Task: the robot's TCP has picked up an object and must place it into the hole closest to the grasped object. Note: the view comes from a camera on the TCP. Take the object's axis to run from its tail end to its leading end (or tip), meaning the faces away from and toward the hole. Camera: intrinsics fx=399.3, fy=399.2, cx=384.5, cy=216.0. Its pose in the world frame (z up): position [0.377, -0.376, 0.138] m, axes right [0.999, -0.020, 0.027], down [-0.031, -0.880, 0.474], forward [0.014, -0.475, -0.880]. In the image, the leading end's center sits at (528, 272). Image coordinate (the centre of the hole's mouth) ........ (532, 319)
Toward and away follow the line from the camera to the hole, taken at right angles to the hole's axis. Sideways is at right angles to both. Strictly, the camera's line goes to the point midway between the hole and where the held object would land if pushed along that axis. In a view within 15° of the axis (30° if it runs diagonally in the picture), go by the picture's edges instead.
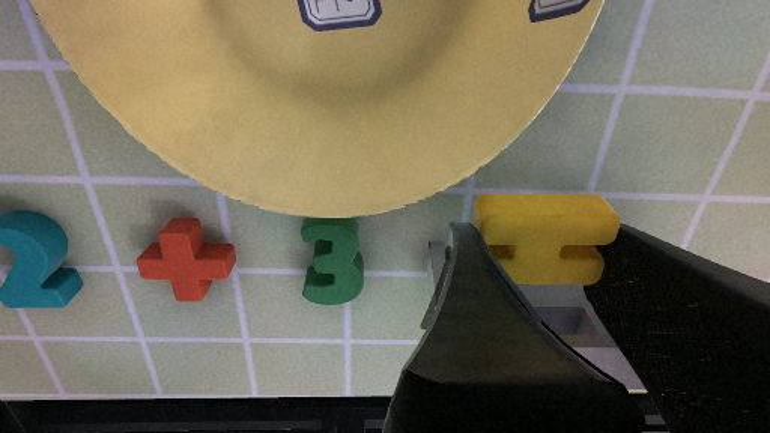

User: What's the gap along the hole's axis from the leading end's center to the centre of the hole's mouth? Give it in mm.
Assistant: 18.6 mm
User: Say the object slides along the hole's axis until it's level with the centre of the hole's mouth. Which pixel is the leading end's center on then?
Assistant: (519, 322)
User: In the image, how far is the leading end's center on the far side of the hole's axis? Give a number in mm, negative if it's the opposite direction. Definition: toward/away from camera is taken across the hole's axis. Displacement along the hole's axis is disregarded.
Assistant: -2.6
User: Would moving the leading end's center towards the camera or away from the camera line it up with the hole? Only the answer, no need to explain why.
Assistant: Away
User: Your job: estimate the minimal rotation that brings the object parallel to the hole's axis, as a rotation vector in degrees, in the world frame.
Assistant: [-5, 0, 1]
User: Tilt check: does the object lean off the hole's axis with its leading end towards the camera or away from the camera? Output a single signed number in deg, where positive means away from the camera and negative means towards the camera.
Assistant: 4
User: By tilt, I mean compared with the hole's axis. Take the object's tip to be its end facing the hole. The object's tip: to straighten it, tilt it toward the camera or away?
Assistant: Toward, by 4°.
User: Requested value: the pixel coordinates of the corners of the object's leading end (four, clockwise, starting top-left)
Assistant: (466, 259), (581, 260), (597, 286), (472, 285)
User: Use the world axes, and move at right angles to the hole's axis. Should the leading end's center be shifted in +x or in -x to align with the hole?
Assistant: +x
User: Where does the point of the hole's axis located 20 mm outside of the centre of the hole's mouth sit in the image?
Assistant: (544, 266)
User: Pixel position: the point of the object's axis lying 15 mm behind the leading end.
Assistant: (539, 228)
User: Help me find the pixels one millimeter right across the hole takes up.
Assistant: 3.6
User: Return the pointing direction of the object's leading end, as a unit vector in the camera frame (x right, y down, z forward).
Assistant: [0.01, 0.84, 0.55]
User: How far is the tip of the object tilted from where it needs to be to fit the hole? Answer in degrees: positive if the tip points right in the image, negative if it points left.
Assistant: -3°
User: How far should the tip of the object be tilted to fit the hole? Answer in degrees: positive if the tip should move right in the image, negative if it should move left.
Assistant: +3°
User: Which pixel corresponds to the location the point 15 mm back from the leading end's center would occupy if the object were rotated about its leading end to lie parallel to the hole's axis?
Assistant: (537, 225)
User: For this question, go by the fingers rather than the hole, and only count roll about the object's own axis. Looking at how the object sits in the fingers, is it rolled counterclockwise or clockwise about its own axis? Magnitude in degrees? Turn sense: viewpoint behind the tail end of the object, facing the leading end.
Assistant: 3 degrees clockwise
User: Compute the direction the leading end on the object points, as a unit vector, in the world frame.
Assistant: [-0.01, -1.00, -0.08]
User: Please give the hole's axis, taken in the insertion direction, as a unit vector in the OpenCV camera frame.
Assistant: [0.02, 0.88, 0.48]
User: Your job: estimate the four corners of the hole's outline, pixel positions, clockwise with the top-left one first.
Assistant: (471, 306), (583, 306), (600, 334), (478, 334)
